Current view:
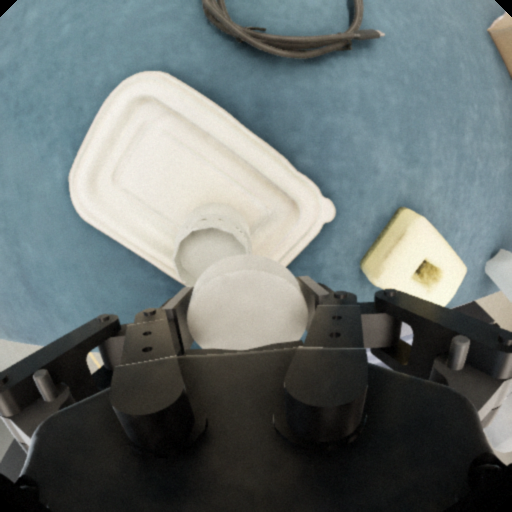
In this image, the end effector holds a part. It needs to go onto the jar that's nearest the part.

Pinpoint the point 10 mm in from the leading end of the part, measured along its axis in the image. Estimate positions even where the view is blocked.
(247, 316)
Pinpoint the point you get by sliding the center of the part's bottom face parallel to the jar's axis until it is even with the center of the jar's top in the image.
(244, 269)
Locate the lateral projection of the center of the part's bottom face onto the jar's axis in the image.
(205, 296)
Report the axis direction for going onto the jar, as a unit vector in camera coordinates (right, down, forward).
[-0.08, -0.46, 0.88]
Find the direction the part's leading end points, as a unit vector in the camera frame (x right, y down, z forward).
[-0.06, -0.42, 0.90]
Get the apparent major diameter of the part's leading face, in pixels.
109
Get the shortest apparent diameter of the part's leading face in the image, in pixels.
88
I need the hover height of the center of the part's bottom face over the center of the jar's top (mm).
33
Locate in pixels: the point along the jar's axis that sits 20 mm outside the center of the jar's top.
(207, 281)
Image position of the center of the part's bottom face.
(246, 303)
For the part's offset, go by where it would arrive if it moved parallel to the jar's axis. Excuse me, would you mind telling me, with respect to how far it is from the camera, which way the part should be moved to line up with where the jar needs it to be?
Nearer the camera
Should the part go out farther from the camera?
No
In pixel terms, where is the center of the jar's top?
(210, 262)
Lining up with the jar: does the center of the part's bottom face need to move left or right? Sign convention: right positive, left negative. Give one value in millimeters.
-20
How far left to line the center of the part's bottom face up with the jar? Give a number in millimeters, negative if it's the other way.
20
